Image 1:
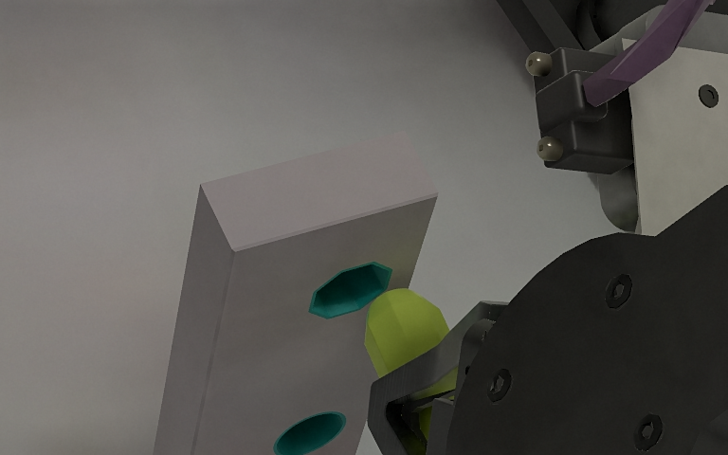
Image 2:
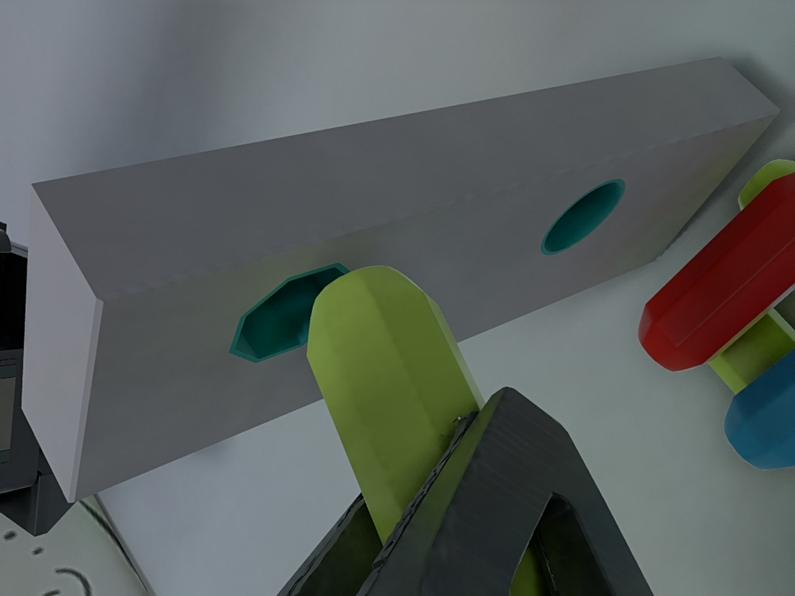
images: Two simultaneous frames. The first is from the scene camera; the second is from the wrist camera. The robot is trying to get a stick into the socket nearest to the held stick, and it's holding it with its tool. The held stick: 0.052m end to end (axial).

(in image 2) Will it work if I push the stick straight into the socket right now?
Not yet. Swing the stick's back end 11° right, pivoting on its leading end. Move the stick 9 mm left and 6 mm away from the camera. Then slide it straight in.
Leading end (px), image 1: (392, 306)
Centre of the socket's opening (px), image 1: (350, 290)
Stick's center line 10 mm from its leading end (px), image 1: (406, 336)
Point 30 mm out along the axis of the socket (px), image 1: (402, 391)
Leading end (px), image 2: (355, 289)
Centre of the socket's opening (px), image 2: (295, 314)
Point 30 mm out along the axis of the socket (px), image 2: (407, 477)
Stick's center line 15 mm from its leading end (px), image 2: (396, 381)
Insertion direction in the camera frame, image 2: [-0.56, -0.74, 0.38]
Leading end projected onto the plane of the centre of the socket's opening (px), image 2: (337, 265)
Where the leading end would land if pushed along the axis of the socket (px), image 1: (384, 290)
